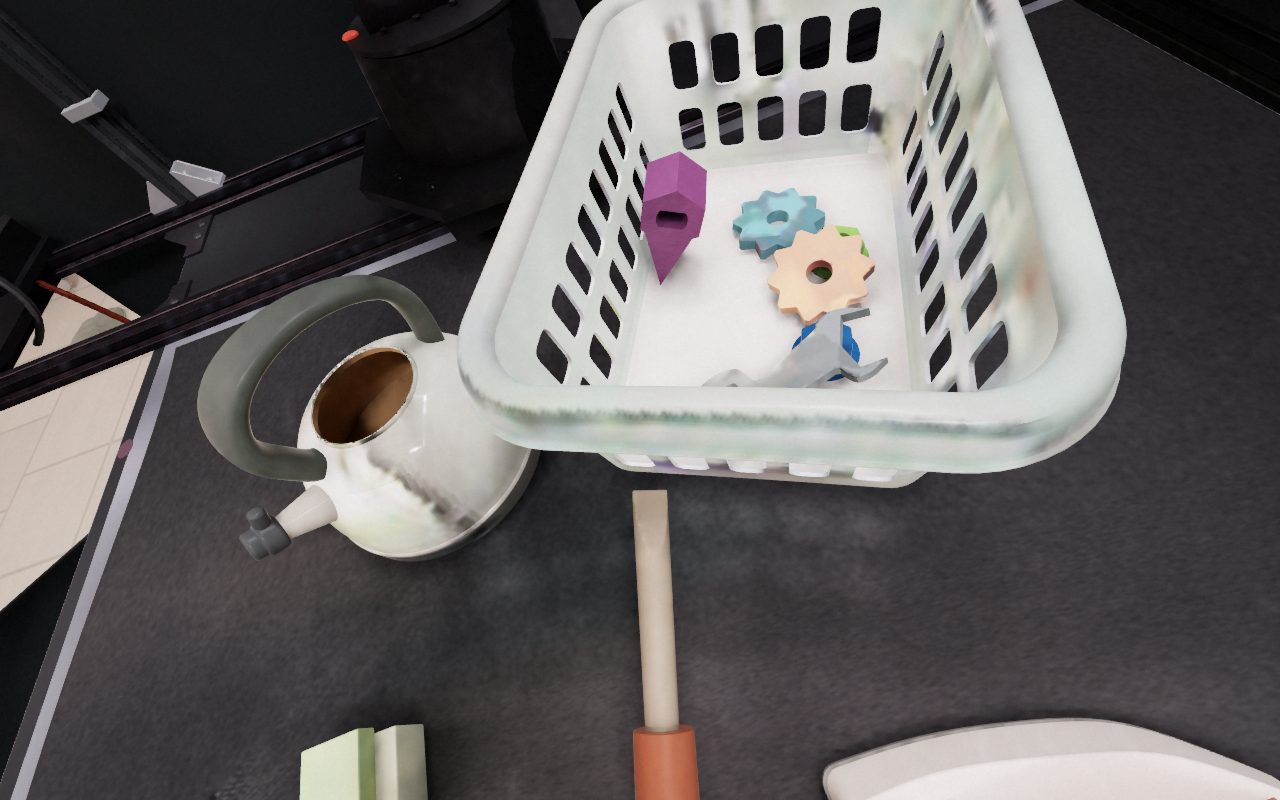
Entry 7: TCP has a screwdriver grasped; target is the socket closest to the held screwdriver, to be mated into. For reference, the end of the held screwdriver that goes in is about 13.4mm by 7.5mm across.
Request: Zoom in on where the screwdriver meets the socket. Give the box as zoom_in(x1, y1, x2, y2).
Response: zoom_in(310, 30, 960, 680)
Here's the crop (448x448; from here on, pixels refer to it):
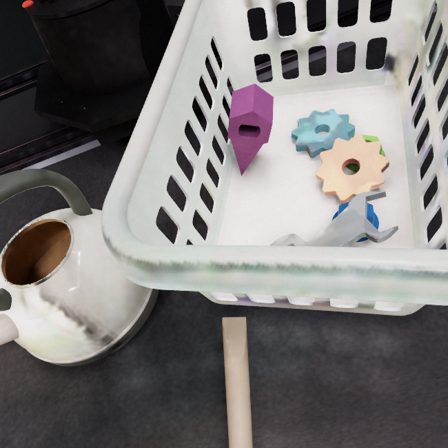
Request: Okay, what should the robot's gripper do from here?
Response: Tilt the screwdriver's rear end 7° to the left and 5° nearer to the camera, pivoting on its leading end. Move the screwdriver 2 mm further from the camera. Then push it straight in.
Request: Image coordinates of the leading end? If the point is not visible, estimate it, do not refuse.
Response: (233, 317)
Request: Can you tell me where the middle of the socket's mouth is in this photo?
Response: (249, 131)
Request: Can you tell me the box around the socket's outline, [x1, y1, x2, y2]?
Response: [238, 124, 260, 137]
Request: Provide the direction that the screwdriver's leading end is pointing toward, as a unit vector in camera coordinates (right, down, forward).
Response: [-0.05, -0.91, 0.41]
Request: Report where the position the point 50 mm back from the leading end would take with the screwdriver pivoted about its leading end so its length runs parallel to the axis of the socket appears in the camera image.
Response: (226, 415)
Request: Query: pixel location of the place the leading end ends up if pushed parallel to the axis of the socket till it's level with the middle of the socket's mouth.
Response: (248, 129)
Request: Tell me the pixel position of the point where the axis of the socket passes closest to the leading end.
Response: (234, 318)
